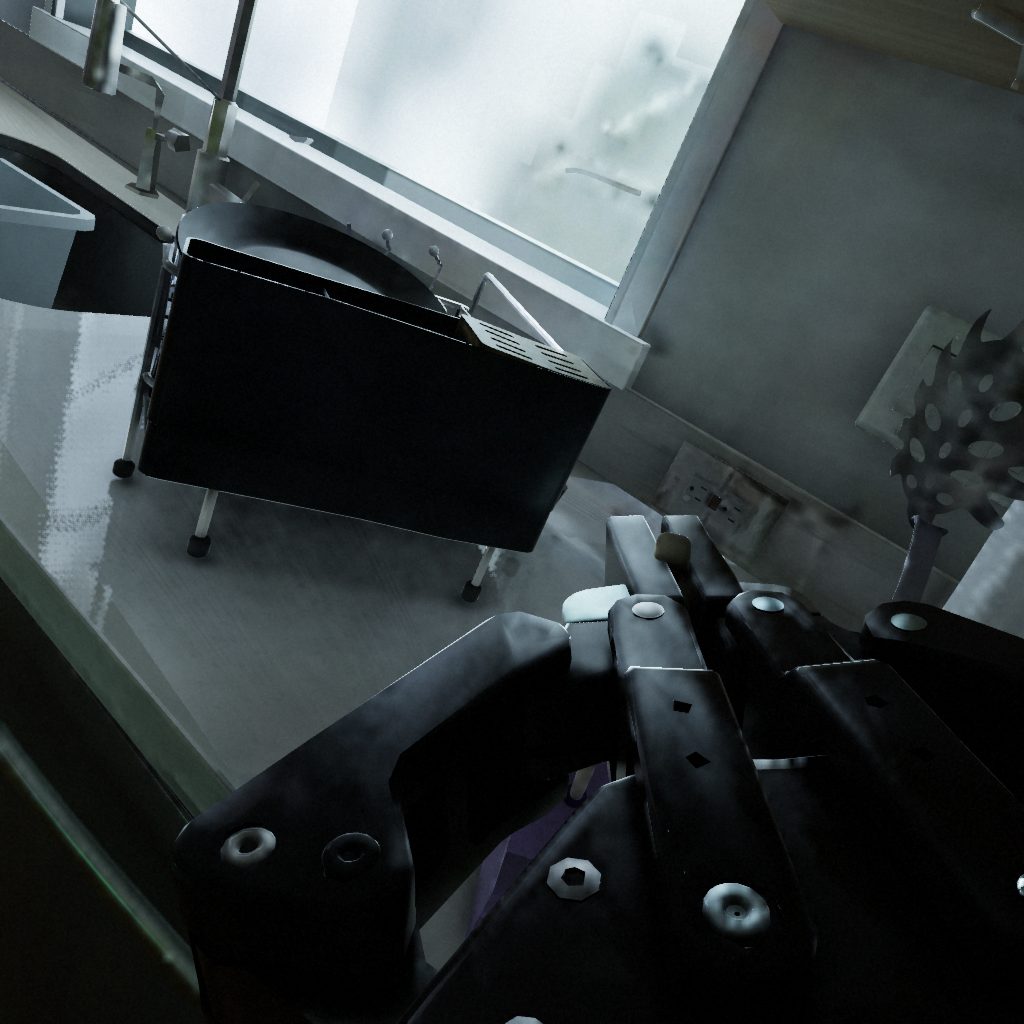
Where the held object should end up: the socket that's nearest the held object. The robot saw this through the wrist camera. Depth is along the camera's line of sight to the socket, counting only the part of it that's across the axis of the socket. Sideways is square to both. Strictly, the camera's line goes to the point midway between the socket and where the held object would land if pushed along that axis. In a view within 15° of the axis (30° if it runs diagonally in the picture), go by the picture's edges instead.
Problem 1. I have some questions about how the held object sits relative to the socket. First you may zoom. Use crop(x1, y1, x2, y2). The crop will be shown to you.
crop(520, 750, 620, 850)
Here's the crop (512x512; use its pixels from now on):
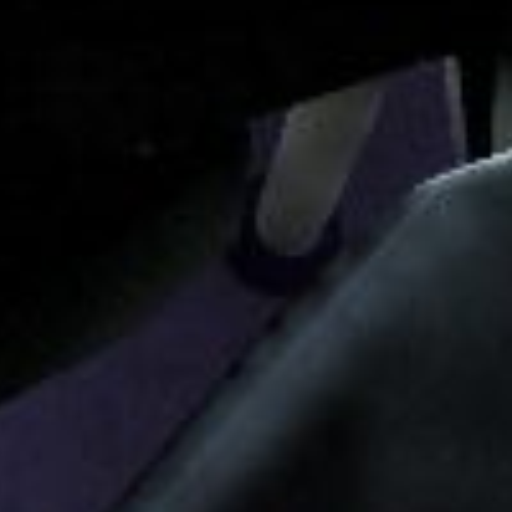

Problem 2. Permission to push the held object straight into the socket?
Not yet. Swing the held object's tail end 21 deg away from the camera, pivoting on its leading end. Move the held object 2 mm away from the camera. Then push it straight in.

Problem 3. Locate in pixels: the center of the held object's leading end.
[287, 224]

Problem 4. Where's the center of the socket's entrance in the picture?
[279, 236]

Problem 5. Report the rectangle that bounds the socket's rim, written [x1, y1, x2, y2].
[214, 175, 344, 299]

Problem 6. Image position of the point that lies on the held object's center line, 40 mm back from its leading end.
[331, 116]

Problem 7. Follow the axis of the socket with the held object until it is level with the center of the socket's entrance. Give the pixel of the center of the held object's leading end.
[274, 257]
